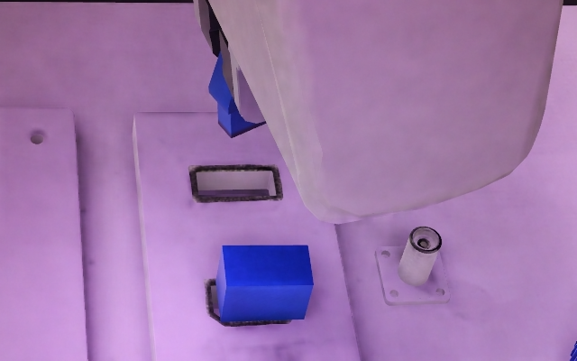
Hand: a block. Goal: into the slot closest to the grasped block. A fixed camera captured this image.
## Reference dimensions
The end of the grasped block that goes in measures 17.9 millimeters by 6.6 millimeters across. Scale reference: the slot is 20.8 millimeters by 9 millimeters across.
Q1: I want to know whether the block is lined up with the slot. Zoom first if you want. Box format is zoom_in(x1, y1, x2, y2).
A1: zoom_in(140, 60, 340, 260)
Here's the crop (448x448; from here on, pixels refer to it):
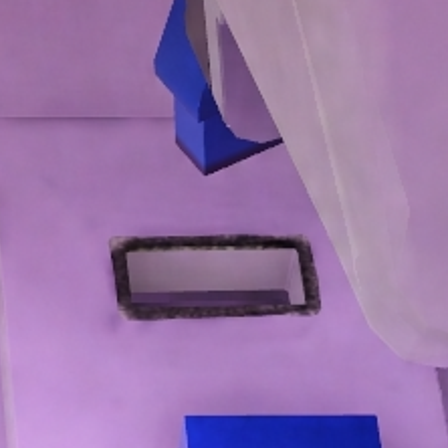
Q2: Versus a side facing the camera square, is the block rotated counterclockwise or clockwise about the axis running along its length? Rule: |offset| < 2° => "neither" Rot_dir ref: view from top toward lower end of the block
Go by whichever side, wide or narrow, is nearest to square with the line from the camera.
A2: Counterclockwise
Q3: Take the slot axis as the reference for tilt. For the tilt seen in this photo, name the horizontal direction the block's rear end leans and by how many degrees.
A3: Left, 10°
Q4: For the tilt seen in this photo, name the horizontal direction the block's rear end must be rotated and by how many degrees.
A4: Right, 10°
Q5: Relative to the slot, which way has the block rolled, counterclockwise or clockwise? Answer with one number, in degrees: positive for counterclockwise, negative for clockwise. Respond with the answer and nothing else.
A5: 24
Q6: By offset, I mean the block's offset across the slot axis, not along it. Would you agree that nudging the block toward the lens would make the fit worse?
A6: Yes
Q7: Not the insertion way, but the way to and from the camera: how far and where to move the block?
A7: 3.0 mm farther from the camera
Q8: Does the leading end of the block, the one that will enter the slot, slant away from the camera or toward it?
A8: toward
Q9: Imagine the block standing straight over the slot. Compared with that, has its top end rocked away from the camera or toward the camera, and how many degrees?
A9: Away from the camera, 5 degrees.
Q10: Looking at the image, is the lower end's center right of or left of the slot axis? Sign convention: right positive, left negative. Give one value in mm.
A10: 1.9
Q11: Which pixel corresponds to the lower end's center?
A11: (260, 130)
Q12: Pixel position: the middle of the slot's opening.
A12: (216, 276)
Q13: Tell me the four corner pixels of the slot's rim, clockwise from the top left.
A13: (124, 247), (298, 244), (307, 304), (131, 308)
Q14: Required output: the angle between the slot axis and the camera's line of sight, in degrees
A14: 39°
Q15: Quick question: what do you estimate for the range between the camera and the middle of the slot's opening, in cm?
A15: 35.6 cm
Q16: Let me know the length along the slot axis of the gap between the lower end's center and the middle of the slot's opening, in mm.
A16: 30.2 mm
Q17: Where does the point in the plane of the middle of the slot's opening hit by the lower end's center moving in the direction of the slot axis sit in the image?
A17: (228, 298)
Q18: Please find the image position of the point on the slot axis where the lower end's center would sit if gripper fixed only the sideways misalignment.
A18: (247, 106)
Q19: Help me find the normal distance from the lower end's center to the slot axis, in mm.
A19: 3.5 mm
